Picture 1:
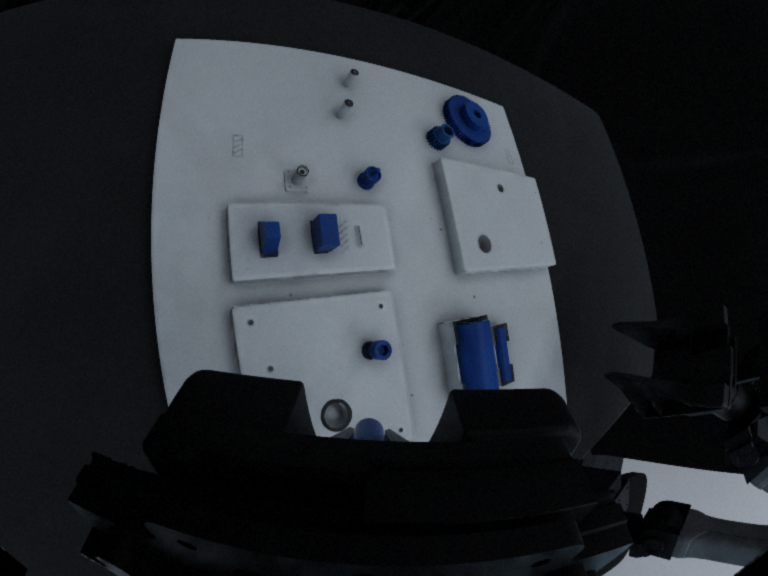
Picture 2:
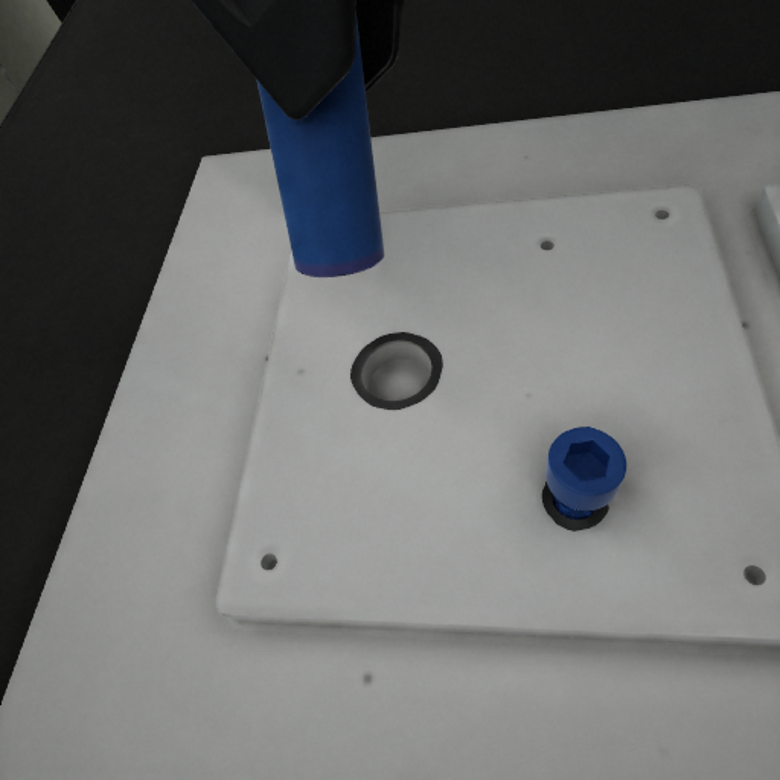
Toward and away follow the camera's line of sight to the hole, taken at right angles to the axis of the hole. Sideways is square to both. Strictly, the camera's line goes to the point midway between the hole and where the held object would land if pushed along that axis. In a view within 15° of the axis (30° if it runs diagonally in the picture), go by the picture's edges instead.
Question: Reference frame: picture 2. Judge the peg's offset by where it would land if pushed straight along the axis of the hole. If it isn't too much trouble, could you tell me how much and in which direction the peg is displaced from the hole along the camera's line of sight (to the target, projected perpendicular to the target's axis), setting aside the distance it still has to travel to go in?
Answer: 1.4 mm toward the camera
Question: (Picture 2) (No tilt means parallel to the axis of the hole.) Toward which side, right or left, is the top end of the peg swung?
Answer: right
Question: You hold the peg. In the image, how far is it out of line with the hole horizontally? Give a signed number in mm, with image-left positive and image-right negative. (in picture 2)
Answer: +4.1 mm
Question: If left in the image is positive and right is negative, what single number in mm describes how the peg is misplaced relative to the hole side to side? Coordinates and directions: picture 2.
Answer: +4.1 mm
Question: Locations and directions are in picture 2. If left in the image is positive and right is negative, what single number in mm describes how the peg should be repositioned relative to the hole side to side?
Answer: -4.1 mm
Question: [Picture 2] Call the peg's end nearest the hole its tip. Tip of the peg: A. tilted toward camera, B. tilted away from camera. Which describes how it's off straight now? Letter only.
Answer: A
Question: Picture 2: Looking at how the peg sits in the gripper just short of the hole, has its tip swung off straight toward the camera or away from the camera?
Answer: Its tip has swung 27° toward the camera.
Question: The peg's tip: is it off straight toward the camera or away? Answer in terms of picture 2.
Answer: Toward, by 27°.
